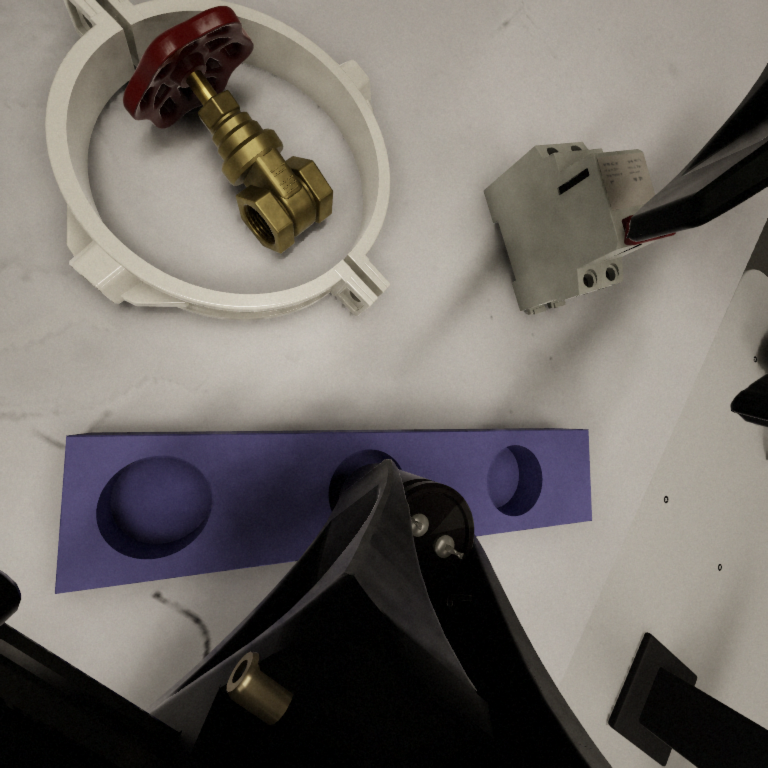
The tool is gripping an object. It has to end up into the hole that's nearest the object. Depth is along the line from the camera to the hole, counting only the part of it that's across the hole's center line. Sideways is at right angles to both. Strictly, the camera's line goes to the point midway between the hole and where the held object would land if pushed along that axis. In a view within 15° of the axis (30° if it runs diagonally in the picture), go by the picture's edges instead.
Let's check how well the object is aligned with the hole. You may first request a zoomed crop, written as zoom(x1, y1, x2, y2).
zoom(260, 380, 480, 600)
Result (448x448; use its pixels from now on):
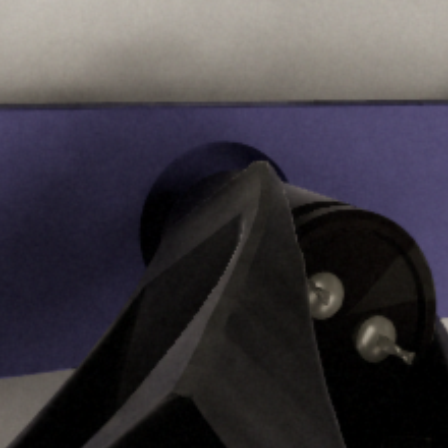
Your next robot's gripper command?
Move the object 2.0 mm up in the image and 3.0 mm towards the camera. Then push it straight in.
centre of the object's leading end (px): (230, 243)
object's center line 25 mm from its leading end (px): (280, 274)
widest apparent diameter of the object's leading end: 153 px
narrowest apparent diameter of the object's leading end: 136 px
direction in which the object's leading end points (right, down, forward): [-0.36, 0.08, 0.93]
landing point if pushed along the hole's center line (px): (229, 242)
